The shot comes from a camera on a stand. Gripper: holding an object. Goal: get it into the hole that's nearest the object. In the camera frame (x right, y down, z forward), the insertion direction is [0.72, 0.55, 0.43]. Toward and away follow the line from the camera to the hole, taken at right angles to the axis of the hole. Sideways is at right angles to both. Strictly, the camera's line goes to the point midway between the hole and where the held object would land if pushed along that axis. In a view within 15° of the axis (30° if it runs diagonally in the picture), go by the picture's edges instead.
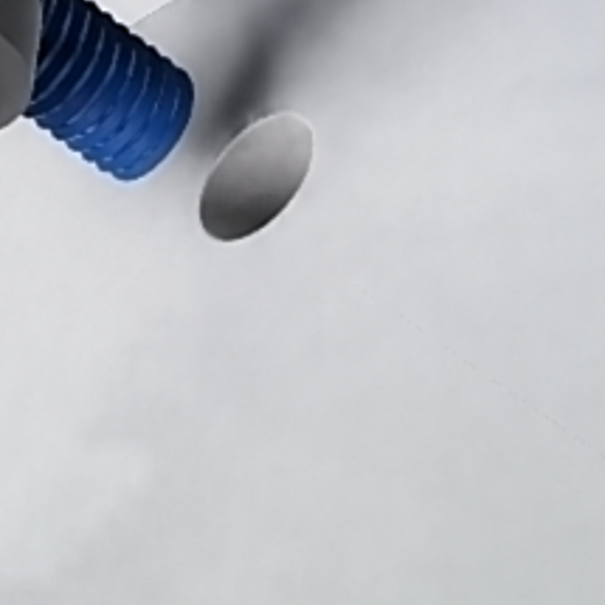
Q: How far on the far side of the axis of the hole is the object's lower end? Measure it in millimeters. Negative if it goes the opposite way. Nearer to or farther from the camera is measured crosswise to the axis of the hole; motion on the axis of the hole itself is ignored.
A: +5
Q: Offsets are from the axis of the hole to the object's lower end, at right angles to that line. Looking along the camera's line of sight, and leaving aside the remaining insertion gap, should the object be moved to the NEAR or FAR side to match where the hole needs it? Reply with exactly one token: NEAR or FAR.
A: NEAR
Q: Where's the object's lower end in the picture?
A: [150, 125]
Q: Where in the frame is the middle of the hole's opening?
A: [253, 175]
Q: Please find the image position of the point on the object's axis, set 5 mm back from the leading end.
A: [92, 83]
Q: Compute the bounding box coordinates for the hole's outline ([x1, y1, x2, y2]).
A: [199, 114, 310, 238]
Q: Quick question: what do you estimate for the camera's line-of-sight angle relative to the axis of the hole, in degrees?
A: 56.4
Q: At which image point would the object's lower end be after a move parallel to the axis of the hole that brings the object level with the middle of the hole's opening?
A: [206, 169]
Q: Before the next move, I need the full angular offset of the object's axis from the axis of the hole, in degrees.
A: 1.7
